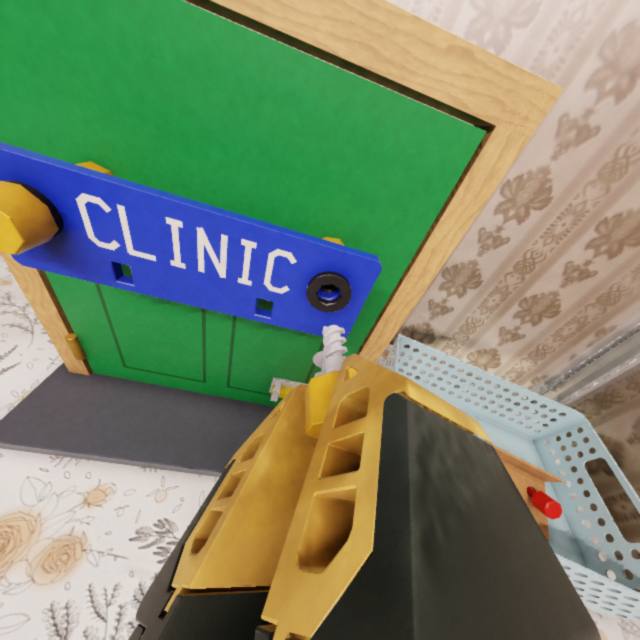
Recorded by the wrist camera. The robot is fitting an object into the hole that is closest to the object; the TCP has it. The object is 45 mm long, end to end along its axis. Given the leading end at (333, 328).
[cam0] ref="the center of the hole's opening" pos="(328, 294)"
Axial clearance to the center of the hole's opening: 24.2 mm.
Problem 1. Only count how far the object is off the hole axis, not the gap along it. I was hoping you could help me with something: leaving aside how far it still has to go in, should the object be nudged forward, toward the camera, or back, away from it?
forward
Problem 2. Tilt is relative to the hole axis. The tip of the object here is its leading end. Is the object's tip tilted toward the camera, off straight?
Yes.
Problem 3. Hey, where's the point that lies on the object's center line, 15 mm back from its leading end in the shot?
(335, 356)
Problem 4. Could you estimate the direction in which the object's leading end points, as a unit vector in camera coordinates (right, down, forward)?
[-0.04, -0.76, 0.65]
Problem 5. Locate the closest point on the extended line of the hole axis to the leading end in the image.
(328, 324)
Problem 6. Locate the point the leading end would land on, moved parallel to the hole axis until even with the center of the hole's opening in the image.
(333, 298)
